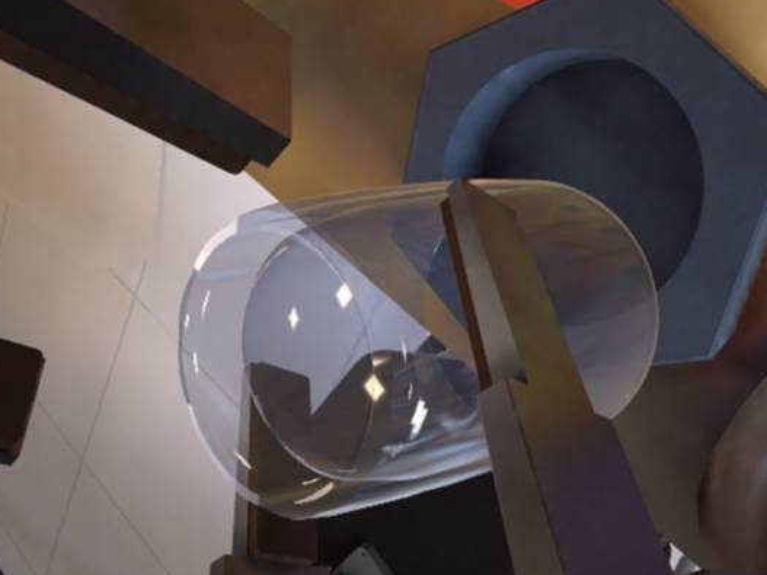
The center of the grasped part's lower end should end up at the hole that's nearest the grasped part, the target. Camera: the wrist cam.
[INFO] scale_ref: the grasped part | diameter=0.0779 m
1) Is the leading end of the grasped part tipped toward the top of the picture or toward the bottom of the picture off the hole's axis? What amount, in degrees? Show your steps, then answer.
Leading end at (527, 311)
50 mm back along its center line: (434, 330)
If it were straight, that would be at (441, 349)
The difference has a component of 19.4 px toward the top of the picture
At about 4.13 px/mm, that's 19.4 / 4.13 = 4.7 mm
Its tail end leans asin(4.7 / 50) = 5° that way, so its leading end points toward the bottom of the picture
So: 5 degrees down
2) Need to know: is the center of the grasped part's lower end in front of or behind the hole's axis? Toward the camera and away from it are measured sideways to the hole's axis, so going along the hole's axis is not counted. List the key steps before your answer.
Leading end at (527, 311), hole at (557, 192)
Gap along the axis ≈ 6.7 mm
Pushed straight in, it lands at (536, 307)
Its miss has a component of 51.4 px away from the viewer
Scale that way ≈ 3.11 px/mm
Offset = 51.4 / 3.11 = 16.5 mm
So: behind
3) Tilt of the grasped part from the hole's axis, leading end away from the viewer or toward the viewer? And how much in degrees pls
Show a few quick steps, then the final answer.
If it were straight, the grasped part would be seen about 27° from end-on
It's seen about 27° from end-on
Its tail end leans 27 - 27 = 0°
So: 0 degrees
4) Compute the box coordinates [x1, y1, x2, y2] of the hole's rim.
[440, 49, 704, 325]
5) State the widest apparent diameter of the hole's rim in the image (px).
278
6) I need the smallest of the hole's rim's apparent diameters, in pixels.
262
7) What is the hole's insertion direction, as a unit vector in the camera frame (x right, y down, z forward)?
[0.57, -0.16, 0.81]
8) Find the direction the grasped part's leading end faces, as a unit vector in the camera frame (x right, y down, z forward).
[0.60, -0.07, 0.80]
